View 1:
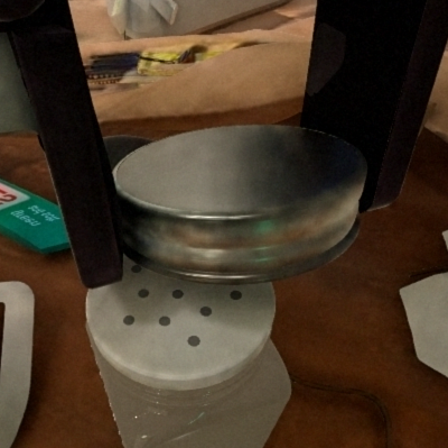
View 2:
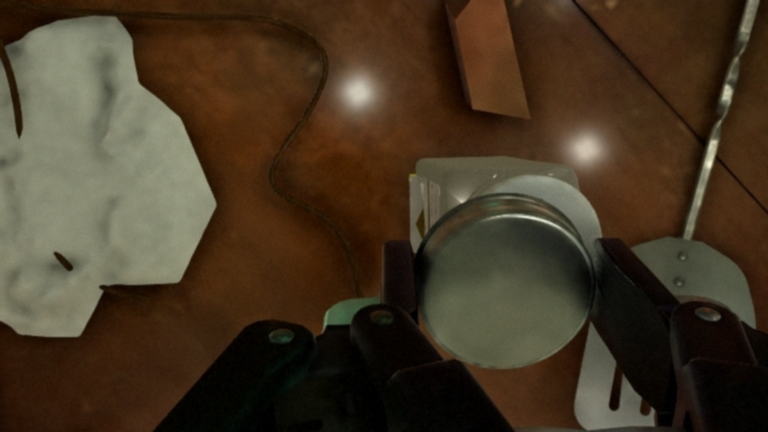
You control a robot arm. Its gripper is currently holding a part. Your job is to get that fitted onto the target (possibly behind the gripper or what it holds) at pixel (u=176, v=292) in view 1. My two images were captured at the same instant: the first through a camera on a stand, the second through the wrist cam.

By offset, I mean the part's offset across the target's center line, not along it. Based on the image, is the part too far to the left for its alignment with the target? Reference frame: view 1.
No
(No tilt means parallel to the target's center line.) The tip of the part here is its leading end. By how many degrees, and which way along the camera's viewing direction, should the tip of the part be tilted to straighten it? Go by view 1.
14° away from the camera
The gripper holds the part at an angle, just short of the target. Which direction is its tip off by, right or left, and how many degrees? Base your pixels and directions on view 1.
Right, 3 degrees
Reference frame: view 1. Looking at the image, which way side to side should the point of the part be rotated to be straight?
Left
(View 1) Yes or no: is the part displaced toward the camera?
No
